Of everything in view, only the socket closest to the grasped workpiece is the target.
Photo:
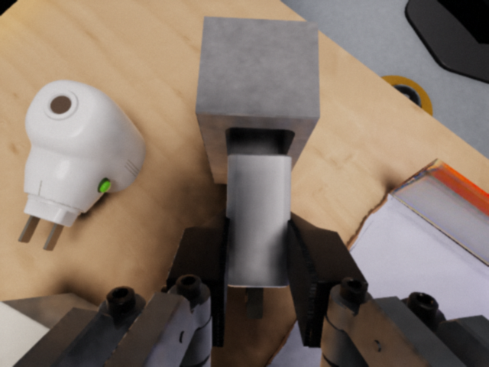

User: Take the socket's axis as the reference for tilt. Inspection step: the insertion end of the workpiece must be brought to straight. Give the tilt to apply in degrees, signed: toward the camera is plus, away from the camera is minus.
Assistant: -13.3°

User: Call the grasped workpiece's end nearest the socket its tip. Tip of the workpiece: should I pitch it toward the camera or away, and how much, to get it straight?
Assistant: Away, 13.3°
